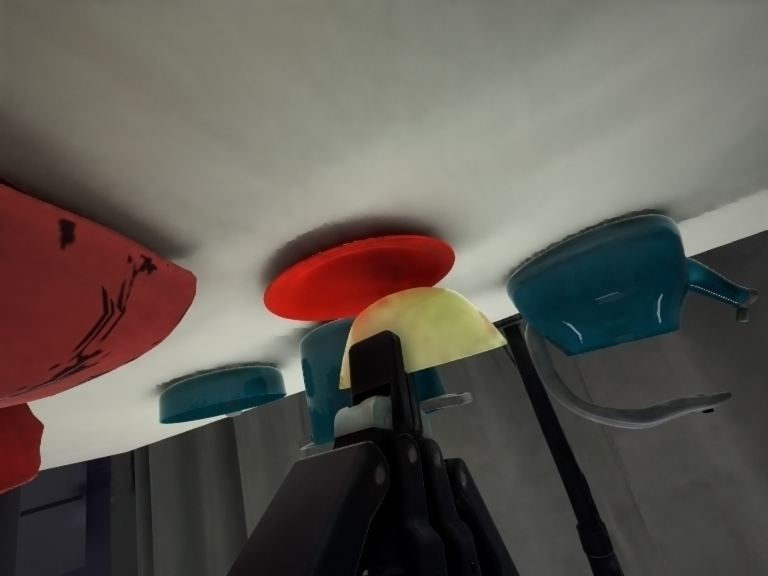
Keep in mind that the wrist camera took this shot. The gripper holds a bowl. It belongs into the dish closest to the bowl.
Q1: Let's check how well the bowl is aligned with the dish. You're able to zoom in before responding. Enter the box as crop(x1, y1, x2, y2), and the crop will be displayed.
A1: crop(170, 60, 640, 530)
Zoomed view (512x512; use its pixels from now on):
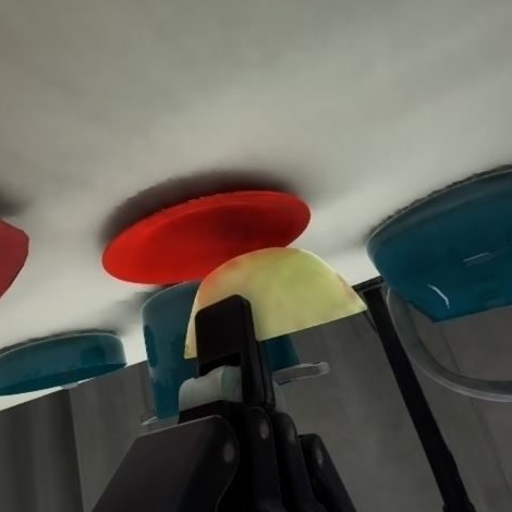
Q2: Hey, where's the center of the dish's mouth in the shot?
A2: x=208, y=247
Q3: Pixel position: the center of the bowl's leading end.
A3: x=252, y=257
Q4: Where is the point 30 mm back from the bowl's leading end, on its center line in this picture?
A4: x=270, y=320
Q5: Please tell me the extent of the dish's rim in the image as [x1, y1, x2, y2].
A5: [115, 202, 294, 280]
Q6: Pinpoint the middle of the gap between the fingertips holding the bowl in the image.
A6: x=227, y=307
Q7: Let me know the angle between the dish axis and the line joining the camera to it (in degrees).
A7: 70°
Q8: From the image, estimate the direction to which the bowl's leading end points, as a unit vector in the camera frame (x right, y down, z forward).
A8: [-0.26, -0.94, 0.22]
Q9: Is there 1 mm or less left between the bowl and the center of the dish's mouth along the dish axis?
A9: no
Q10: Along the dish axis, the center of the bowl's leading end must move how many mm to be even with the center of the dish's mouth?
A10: 11.3 mm
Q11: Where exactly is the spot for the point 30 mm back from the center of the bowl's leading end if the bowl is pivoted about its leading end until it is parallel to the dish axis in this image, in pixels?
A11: x=271, y=320
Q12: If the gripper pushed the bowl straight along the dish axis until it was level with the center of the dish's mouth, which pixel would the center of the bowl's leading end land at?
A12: x=245, y=235
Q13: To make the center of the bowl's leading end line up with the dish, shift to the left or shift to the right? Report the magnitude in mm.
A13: left, 18.9 mm
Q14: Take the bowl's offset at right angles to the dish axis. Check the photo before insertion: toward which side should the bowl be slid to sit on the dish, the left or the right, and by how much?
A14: The left, 18.9 mm
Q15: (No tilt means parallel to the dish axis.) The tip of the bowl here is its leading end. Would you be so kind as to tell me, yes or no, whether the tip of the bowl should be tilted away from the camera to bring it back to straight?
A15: Yes
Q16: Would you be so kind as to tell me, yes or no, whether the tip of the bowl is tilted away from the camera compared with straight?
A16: No
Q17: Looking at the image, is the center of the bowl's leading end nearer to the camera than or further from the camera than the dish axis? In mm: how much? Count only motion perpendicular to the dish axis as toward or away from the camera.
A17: nearer, 1.4 mm
